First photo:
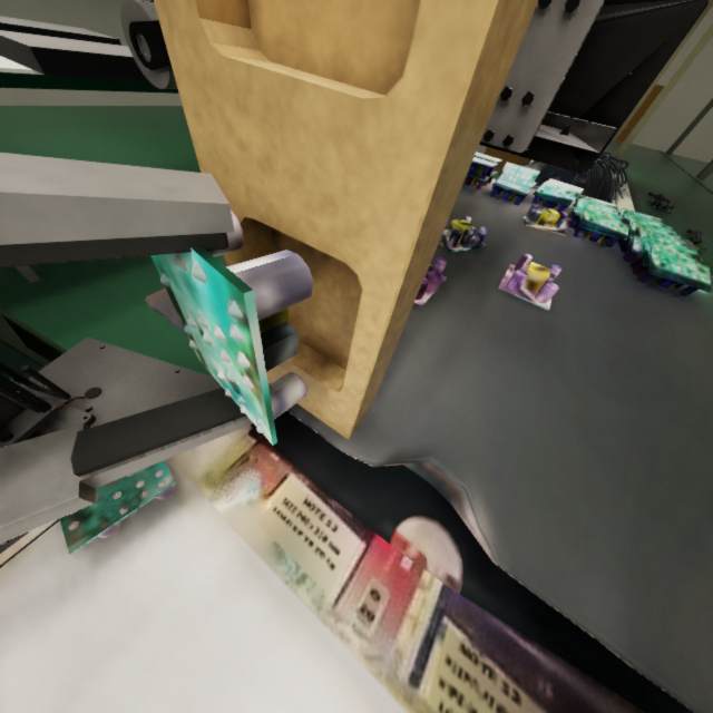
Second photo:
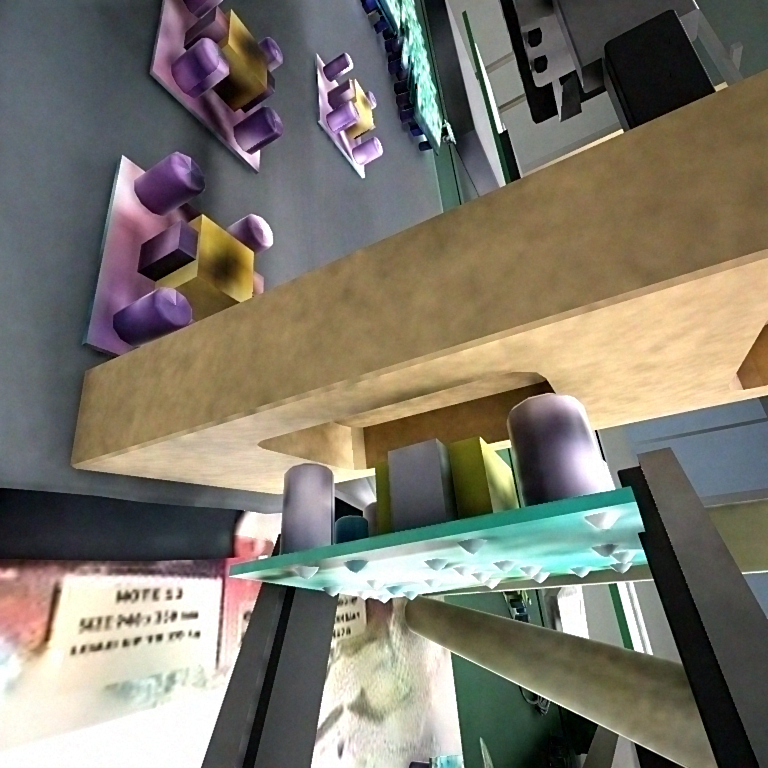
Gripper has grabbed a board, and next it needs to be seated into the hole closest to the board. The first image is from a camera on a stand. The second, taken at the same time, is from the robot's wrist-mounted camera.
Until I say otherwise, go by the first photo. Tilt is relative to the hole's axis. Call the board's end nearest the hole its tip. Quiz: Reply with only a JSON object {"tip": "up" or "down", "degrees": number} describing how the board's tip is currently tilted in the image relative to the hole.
{"tip": "down", "degrees": 9}
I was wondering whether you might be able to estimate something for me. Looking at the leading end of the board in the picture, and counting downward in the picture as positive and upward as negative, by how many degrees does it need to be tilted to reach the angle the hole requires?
-9°
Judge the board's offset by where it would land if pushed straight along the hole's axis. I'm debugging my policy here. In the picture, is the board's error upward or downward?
Upward
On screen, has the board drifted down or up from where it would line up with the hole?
Up
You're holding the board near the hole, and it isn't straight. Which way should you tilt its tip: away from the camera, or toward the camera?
away
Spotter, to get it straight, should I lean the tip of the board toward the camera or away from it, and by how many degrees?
Away from the camera, 4°
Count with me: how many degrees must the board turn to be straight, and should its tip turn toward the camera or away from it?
4 degrees, away from the camera.
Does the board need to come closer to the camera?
No.
